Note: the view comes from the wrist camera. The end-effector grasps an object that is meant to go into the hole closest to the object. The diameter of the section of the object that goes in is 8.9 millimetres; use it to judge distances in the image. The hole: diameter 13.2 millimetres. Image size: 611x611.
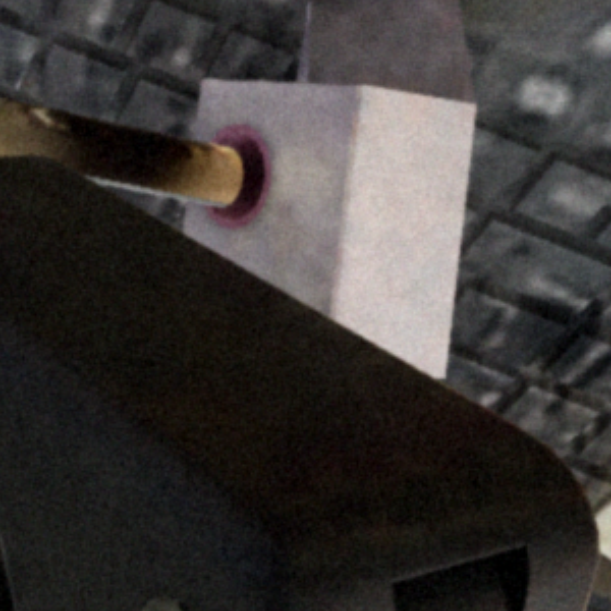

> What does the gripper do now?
Swing the object's rear end 4 degrees toward the bottom of the picture and 3 degrees nearer to the camera, pivoting on its leading end. Shift the object 2.9 mm further from the camera. Then guide it straight in.
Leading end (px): [225, 177]
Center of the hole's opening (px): [234, 176]
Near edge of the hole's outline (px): [264, 179]
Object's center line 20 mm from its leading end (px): [109, 153]
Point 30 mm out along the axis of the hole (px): [66, 154]
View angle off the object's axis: 54 degrees
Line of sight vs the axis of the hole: 50 degrees
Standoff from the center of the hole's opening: 4.1 mm
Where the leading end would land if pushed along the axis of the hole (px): [246, 180]
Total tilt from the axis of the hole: 5 degrees
